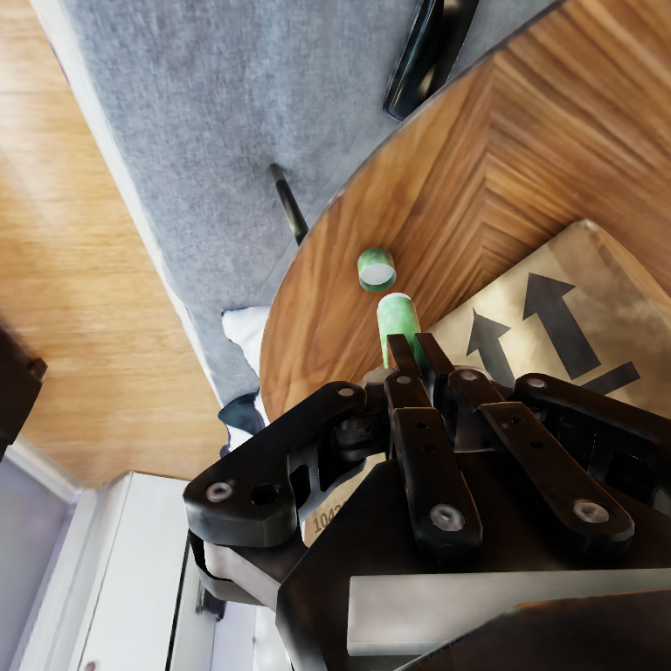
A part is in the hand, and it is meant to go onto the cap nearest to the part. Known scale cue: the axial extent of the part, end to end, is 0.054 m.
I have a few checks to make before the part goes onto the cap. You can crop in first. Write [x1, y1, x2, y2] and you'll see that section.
[340, 220, 460, 340]
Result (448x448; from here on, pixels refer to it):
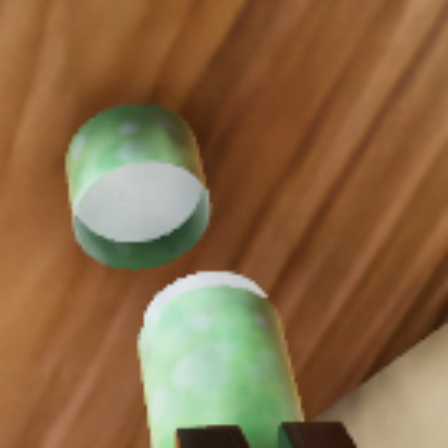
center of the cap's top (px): (138, 195)
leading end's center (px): (205, 312)
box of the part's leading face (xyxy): [142, 265, 267, 357]
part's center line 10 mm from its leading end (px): (216, 368)
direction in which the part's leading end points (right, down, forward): [-0.04, -0.74, 0.67]
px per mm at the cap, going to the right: 7.5
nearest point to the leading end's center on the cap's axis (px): (154, 286)
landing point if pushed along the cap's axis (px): (186, 221)
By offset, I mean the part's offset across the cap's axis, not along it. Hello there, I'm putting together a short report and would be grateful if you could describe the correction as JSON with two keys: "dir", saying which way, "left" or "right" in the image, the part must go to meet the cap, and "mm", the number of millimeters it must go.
{"dir": "left", "mm": 5.7}
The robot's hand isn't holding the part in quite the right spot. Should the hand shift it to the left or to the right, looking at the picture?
It should shift it to the left.
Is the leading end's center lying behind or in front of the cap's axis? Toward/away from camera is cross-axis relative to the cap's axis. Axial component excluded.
behind
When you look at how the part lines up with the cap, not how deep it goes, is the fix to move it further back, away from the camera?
No
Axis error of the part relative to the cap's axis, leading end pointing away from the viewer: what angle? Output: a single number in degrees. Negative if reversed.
-1
